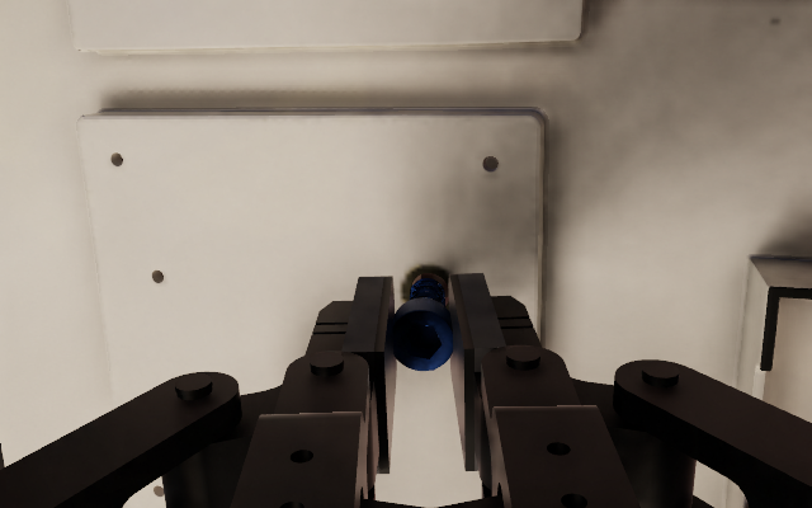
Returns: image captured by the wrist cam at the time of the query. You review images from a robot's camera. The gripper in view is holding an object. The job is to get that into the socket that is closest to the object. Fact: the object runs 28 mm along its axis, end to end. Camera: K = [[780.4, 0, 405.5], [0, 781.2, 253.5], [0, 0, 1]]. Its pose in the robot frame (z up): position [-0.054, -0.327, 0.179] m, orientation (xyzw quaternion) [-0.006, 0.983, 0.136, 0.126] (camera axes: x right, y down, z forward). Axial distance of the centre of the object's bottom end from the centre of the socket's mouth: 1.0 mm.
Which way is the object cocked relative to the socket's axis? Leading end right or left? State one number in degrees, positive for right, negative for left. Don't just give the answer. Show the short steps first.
Leading end at (427, 294)
20 mm back along its center line: (423, 325)
If it were straight, that would be at (405, 325)
The difference has a component of 18.2 px right
At about 4.86 px/mm, that's 18.2 / 4.86 = 3.7 mm
Its back end leans asin(3.7 / 20) = 11° that way, so its leading end points left
=> -11
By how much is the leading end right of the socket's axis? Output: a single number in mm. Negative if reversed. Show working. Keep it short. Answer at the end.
Leading end at (427, 294), socket at (430, 293)
Gap along the axis ≈ 1.0 mm
Pushed straight in, it lands at (428, 292)
Its miss has a component of 1.4 px left
Scale that way ≈ 4.33 px/mm
Offset = 1.4 / 4.33 = 0.3 mm
=> -0.3
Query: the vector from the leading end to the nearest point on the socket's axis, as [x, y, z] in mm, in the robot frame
[-0.3, 0.1, 0.0]
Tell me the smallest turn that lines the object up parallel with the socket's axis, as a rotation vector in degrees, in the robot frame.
[0, 11, 0]
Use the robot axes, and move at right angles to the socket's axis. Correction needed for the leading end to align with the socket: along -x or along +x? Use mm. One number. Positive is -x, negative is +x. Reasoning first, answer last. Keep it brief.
Move right ≈ 0.3 mm, along [-1.00, 0.02, 0.00]
Move down in the image ≈ 0.1 mm, along [0.02, 1.00, 0.00]
x: 0.3 × -1.0 + 0.1 × 0.02 = -0.3 mm
=> 0.3
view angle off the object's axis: 19°
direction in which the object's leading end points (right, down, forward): [0.06, -0.27, 0.96]
